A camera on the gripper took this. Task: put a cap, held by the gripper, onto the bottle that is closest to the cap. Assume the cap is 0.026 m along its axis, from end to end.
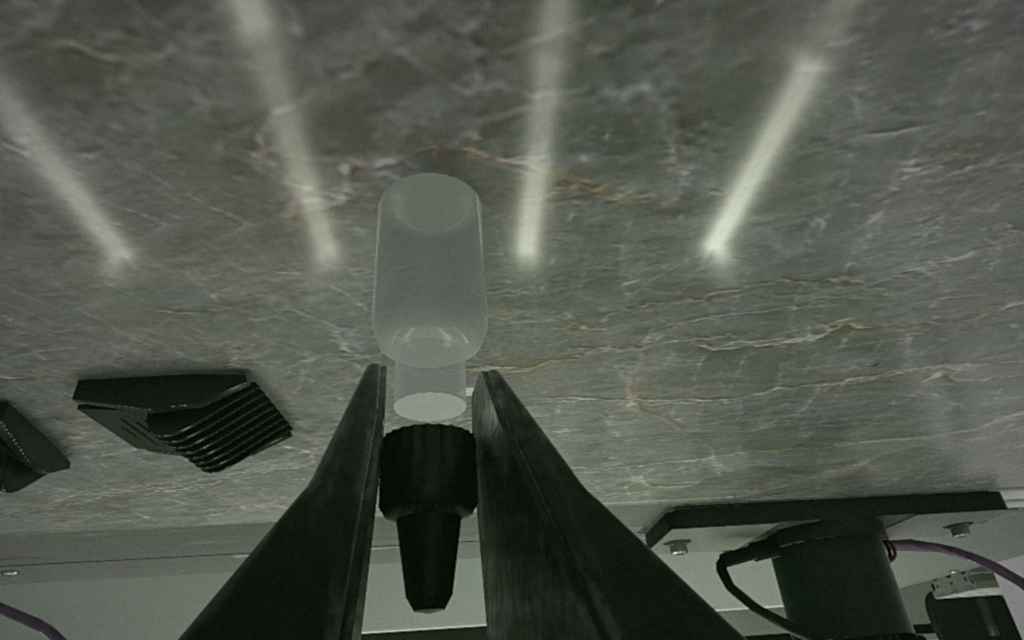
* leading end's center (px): (428, 439)
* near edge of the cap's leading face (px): (428, 422)
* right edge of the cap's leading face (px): (475, 438)
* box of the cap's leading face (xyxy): [381, 422, 475, 454]
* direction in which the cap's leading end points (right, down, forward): [-0.07, -0.87, 0.49]
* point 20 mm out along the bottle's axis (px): (429, 534)
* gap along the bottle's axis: 4.3 mm
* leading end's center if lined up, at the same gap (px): (430, 432)
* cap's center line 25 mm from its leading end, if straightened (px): (427, 606)
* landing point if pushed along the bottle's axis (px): (428, 415)

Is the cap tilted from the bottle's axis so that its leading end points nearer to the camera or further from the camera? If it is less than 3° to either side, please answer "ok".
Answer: ok

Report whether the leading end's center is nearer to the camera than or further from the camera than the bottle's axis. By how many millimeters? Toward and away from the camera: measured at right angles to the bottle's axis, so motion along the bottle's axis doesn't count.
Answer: further, 3.2 mm

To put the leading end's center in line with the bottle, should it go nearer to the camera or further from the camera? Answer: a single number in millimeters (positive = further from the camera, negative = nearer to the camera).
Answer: -3.2
